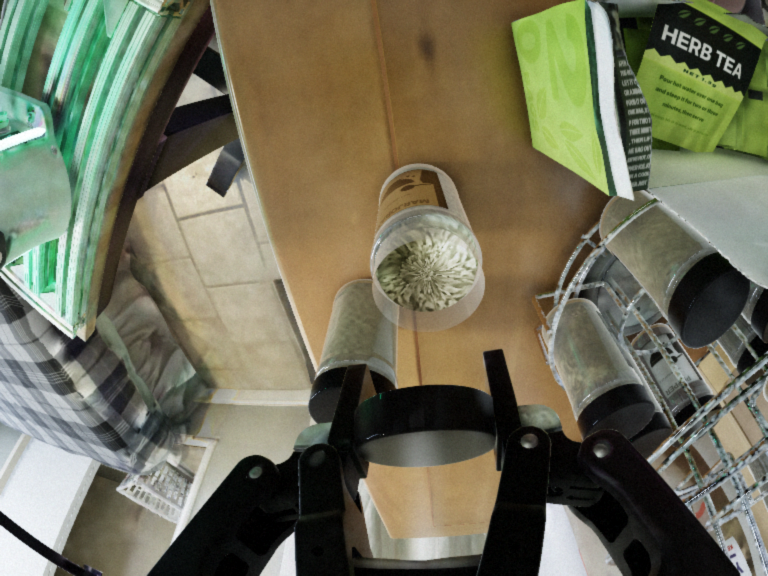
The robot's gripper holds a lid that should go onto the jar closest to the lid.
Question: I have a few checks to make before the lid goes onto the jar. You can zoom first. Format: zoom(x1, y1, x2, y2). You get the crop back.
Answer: zoom(230, 140, 640, 550)
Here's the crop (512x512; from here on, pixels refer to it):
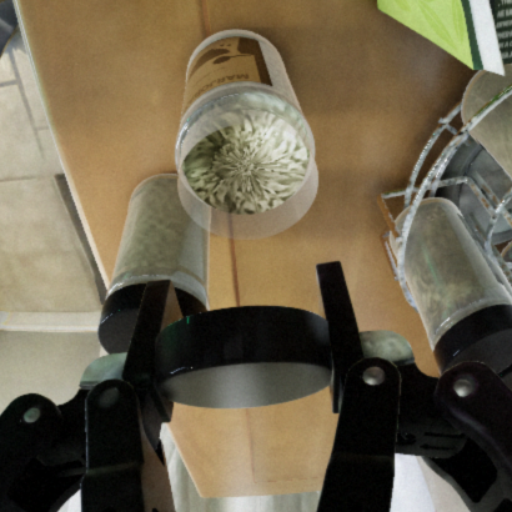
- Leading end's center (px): (243, 342)
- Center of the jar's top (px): (246, 166)
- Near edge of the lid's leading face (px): (240, 305)
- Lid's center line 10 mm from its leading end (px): (246, 379)
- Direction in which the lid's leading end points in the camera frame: [-0.01, -0.75, 0.66]
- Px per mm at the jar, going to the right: 3.3
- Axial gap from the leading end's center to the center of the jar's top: 46.8 mm
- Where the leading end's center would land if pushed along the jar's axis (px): (237, 224)
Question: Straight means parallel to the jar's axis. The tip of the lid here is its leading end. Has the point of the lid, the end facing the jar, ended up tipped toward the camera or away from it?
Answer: Toward the camera
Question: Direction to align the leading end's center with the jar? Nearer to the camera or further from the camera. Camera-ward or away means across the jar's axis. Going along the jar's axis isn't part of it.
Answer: Nearer
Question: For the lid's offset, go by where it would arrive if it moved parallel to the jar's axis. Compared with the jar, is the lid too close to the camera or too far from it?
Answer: Too far
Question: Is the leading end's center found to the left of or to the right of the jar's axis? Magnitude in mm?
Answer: Left, 4.1 mm
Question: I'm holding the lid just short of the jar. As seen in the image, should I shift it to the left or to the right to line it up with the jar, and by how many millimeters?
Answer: To the right, 4.1 mm
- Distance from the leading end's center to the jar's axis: 22.9 mm
